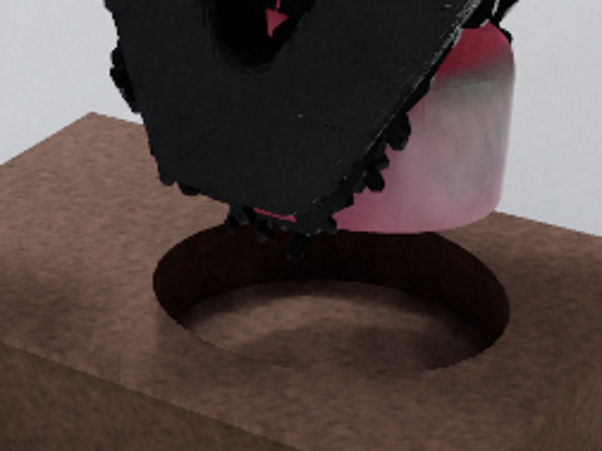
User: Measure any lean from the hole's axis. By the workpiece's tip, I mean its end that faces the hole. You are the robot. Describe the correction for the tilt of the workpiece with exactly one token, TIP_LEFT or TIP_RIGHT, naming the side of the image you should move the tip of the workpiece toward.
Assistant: TIP_RIGHT

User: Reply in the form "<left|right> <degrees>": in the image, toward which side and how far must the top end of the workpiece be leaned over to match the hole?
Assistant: left 5

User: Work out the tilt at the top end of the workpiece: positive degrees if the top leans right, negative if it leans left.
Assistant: +5°

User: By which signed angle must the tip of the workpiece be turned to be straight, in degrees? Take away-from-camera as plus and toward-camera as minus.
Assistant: +2°

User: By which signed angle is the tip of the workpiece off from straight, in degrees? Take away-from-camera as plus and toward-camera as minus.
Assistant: -2°
